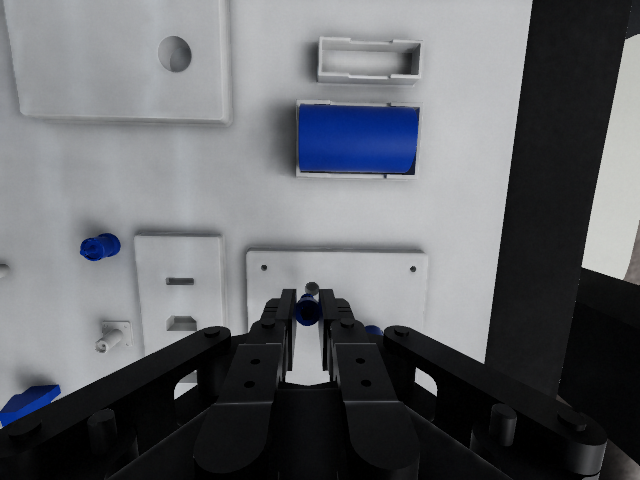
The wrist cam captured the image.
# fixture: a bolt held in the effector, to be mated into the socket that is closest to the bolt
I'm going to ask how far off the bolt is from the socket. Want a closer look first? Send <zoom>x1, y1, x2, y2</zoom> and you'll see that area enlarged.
<zoom>260, 250, 360, 350</zoom>
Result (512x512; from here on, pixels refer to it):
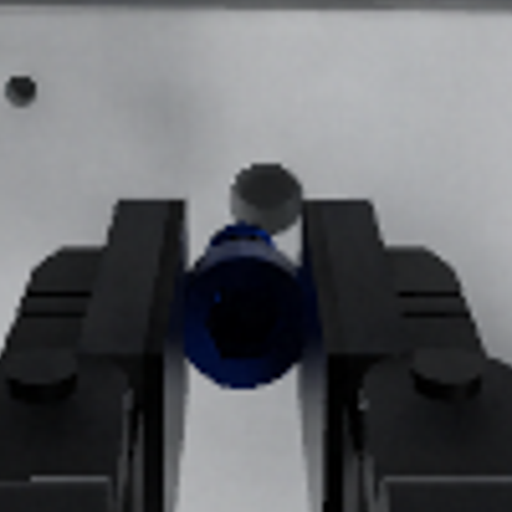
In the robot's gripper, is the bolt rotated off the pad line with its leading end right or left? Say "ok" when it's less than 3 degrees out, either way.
ok
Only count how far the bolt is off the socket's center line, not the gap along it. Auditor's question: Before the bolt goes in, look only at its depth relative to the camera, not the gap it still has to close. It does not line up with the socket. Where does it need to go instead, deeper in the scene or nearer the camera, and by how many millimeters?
Nearer the camera, 1.8 mm
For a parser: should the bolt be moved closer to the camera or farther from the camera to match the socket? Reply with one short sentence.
It should be moved closer to the camera.
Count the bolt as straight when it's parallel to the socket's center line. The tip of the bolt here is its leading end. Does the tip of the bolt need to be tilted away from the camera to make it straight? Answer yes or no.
no
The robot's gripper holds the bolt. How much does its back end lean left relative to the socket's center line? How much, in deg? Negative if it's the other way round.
-1
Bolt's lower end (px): (240, 258)
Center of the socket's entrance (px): (265, 200)
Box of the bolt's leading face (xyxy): [203, 221, 277, 294]
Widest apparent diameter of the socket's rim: 75 px
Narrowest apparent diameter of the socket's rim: 69 px
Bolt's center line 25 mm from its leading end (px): (244, 314)
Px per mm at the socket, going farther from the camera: 8.0
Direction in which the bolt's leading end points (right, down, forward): [-0.05, -0.02, 1.00]
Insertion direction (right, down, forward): [-0.03, -0.19, 0.98]
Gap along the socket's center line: 13.5 mm
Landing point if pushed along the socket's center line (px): (242, 214)
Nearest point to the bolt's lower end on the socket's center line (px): (266, 242)
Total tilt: 10 degrees
